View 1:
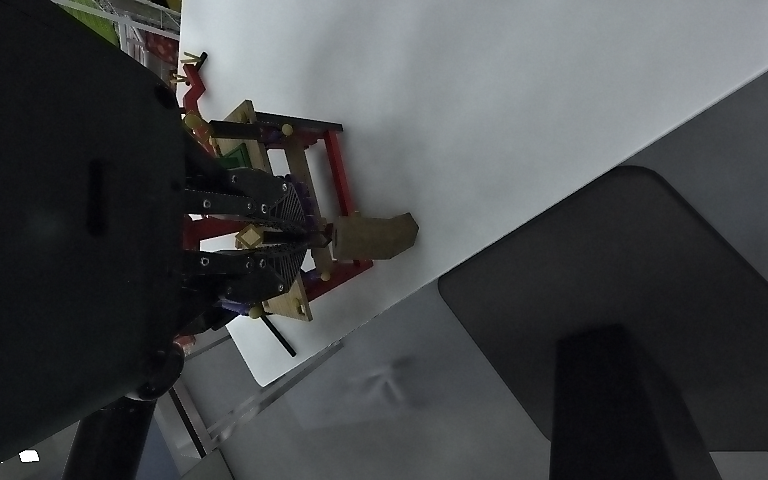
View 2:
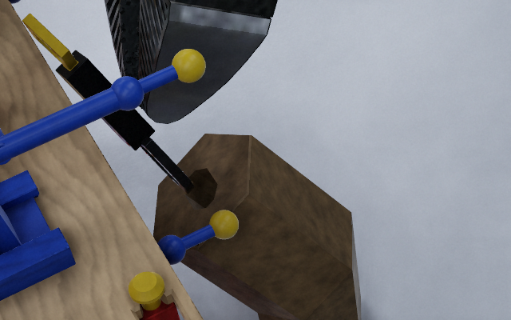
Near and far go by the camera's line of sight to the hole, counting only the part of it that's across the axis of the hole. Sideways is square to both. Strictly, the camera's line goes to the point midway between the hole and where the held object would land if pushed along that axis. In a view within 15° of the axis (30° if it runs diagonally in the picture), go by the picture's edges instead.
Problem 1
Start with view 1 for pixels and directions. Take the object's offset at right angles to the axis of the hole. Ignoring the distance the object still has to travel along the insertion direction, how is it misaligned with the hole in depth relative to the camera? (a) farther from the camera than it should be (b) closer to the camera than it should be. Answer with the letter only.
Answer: a
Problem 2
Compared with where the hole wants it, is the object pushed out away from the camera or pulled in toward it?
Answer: Pushed out
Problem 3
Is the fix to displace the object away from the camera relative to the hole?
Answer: No
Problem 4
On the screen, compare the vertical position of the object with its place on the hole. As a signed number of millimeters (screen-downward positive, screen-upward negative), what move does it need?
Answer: -2 mm
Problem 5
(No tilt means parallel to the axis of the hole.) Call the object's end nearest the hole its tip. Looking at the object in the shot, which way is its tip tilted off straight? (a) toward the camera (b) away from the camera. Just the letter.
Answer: b
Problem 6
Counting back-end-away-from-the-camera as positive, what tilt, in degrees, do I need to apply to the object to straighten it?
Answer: 9 degrees
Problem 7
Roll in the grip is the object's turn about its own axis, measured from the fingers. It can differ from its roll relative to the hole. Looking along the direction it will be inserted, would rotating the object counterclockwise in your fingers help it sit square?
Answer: No
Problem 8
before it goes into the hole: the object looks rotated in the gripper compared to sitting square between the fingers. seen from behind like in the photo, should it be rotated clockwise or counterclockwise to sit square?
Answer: clockwise
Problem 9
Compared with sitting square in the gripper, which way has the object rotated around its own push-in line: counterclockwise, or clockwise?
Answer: It has rotated counterclockwise, by 11 degrees.
